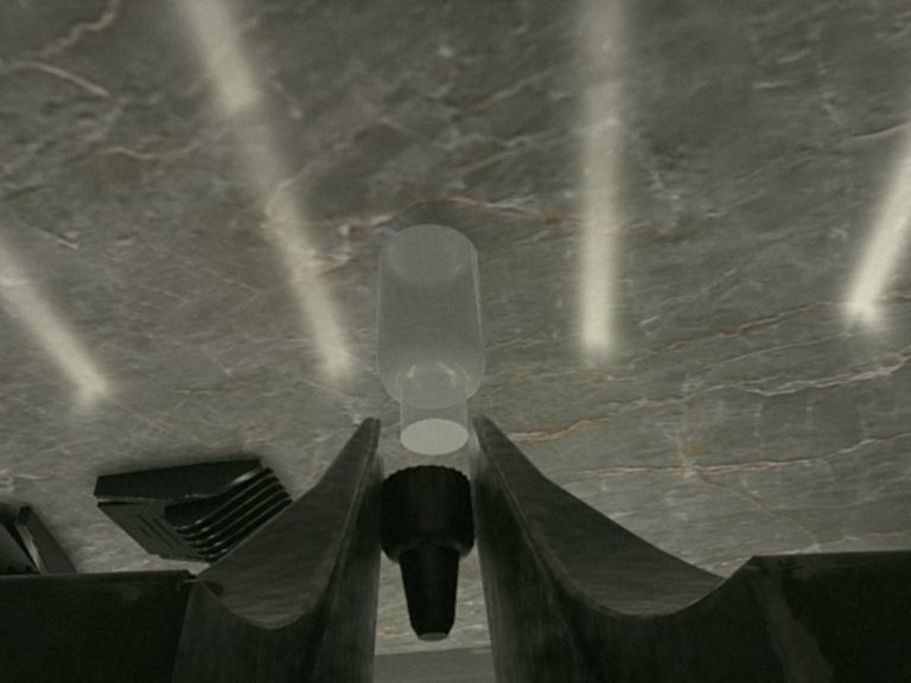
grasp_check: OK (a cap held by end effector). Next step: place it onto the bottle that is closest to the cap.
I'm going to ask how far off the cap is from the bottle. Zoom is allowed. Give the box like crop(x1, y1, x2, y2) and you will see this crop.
crop(240, 383, 540, 683)
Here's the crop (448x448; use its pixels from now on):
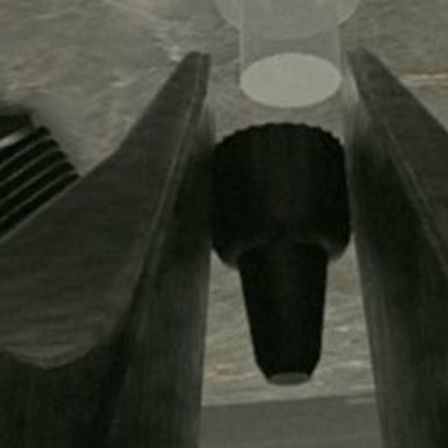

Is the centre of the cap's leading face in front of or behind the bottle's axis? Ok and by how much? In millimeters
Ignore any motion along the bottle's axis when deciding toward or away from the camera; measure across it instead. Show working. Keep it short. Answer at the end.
Leading end at (277, 152), bottle at (290, 81)
Gap along the axis ≈ 7.4 mm
Pushed straight on, it lands at (275, 97)
Its miss has a component of 15.3 px away from the viewer
Scale that way ≈ 4.51 px/mm
Offset = 15.3 / 4.51 = 3.4 mm
Answer: 3.4 mm behind

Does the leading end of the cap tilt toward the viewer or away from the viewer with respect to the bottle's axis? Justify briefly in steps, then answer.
If it were straight, the cap would be seen about 61° from end-on
It's seen about 64° from end-on
Its tail end leans 64 - 61 = 3° away from the viewer, so its leading end points toward the viewer
Answer: Toward

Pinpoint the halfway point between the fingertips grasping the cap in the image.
(273, 33)

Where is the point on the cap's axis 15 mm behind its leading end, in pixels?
(284, 280)

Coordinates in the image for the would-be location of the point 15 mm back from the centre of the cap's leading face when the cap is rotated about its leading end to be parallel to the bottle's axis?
(280, 278)
